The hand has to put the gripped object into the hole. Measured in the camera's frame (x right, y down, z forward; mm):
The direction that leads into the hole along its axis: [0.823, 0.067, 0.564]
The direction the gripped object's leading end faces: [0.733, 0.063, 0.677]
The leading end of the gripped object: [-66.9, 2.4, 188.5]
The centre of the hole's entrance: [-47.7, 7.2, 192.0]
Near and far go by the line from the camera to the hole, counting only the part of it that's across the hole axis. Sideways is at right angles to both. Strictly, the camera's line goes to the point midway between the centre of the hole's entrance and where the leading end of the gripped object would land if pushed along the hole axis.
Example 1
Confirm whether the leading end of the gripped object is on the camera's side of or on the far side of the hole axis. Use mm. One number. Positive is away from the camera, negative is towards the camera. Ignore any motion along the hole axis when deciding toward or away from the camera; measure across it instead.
7.9
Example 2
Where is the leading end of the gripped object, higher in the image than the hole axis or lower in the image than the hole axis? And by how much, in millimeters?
higher, 3.6 mm
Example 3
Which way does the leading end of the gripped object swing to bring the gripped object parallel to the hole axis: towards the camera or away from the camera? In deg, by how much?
towards, 8.3°
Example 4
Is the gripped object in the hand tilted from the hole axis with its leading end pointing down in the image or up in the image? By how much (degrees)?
up, 0.2°
